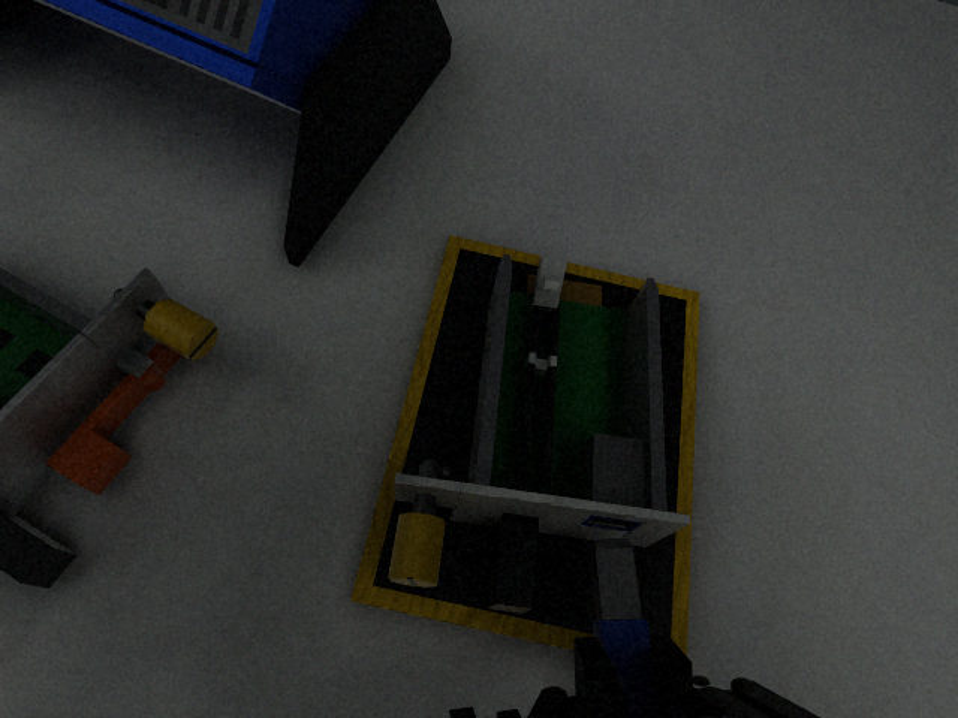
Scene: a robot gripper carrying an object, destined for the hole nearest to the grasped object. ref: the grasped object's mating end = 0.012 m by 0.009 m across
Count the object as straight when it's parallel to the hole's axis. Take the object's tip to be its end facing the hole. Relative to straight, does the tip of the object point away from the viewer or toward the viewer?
toward
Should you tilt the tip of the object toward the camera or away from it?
away
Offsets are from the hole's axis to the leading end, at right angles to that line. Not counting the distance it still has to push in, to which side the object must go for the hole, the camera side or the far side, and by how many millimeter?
To the far side, 3.3 mm.
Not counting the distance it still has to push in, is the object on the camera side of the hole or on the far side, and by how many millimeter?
On the camera side, 3.3 mm.
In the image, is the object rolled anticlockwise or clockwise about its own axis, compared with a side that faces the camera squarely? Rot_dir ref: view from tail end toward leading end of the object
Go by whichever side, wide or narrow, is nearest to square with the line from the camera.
clockwise
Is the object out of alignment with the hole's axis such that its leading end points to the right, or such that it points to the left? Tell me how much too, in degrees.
left, 7°
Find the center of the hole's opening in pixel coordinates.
[611, 524]
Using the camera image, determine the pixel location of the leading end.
[609, 540]
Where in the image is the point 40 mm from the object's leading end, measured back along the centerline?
[626, 684]
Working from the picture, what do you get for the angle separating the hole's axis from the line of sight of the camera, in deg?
76°
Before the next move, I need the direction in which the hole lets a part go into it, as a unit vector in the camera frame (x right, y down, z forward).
[0.11, -0.87, 0.47]
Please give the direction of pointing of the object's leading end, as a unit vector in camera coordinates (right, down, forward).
[-0.03, -0.91, 0.42]
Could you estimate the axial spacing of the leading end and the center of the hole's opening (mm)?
6.0 mm
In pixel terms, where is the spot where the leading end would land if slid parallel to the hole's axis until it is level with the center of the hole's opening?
[609, 521]
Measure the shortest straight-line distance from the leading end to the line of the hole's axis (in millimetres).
3.3 mm
